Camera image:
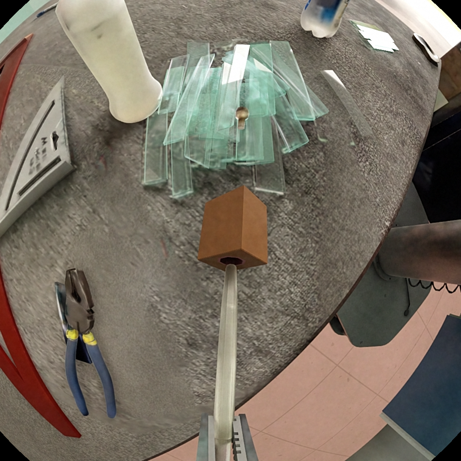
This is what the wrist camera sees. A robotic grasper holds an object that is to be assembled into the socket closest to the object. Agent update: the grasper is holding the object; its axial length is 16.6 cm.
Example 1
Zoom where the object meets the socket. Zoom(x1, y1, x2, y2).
zoom(190, 240, 290, 340)
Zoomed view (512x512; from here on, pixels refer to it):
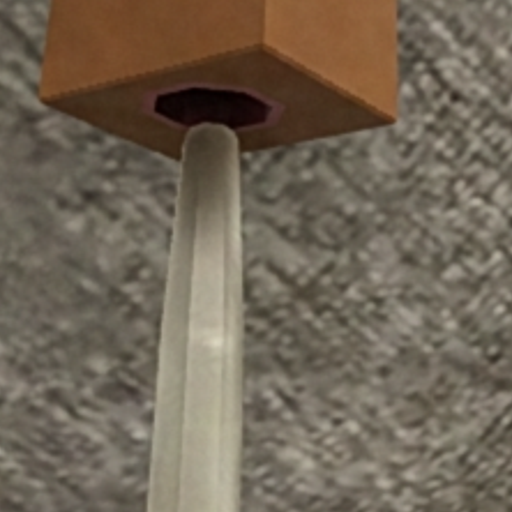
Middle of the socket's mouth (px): (212, 109)
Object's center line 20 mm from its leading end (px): (204, 274)
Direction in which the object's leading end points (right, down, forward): [0.04, -0.78, 0.62]
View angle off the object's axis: 61°
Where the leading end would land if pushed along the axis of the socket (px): (211, 121)
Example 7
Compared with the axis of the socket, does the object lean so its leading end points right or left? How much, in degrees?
1° left
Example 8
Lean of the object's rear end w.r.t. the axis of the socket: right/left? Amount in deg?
1° right
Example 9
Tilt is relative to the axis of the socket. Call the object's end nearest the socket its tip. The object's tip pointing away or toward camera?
away
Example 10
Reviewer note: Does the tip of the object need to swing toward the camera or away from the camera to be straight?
The tip needs to swing 10° toward the camera.
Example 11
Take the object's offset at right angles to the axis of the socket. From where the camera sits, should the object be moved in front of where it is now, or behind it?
in front
